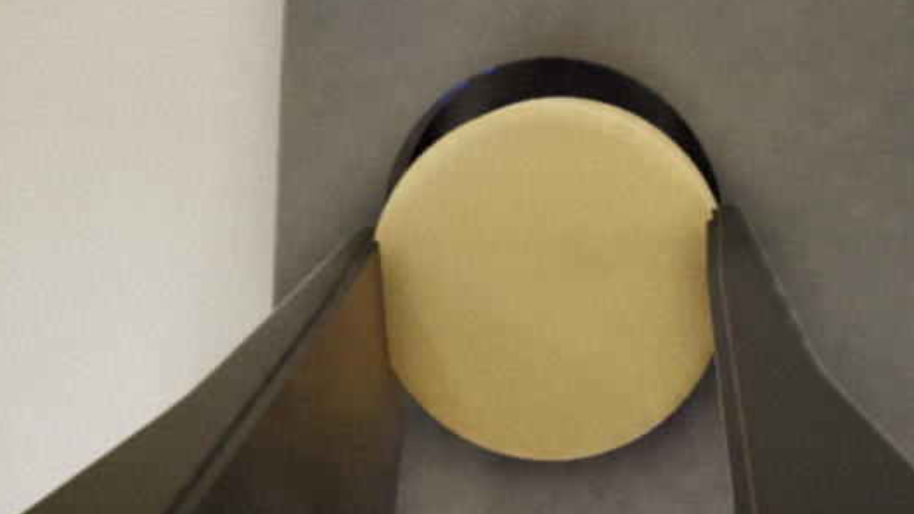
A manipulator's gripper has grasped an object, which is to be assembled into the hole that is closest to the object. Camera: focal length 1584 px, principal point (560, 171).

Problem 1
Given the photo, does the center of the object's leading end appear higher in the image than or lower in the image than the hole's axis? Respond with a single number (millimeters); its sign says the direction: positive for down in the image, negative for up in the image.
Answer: +3.1

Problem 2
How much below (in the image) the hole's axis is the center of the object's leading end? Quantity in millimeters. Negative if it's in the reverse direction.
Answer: +3.1

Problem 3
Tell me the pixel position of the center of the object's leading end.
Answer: (561, 262)

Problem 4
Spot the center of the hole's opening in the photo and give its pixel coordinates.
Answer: (550, 229)

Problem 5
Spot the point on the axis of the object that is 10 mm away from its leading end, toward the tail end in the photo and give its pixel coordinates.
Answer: (549, 279)

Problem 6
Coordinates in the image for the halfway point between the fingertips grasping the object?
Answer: (541, 242)

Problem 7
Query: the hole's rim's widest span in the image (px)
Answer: 344 px

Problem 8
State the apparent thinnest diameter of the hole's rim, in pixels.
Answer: 336 px

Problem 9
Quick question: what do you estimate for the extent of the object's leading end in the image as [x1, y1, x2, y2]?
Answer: [398, 97, 727, 424]

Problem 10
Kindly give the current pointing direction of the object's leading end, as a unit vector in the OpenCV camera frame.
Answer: [0.11, -0.09, 0.99]

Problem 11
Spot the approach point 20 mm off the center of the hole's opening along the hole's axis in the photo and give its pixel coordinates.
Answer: (522, 260)

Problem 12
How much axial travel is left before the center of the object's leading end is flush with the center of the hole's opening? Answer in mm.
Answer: Unclear from nearly end-on: roughly 0 to 4 mm. A look from the side would settle it.

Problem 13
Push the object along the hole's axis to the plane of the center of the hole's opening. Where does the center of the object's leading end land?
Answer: (562, 261)
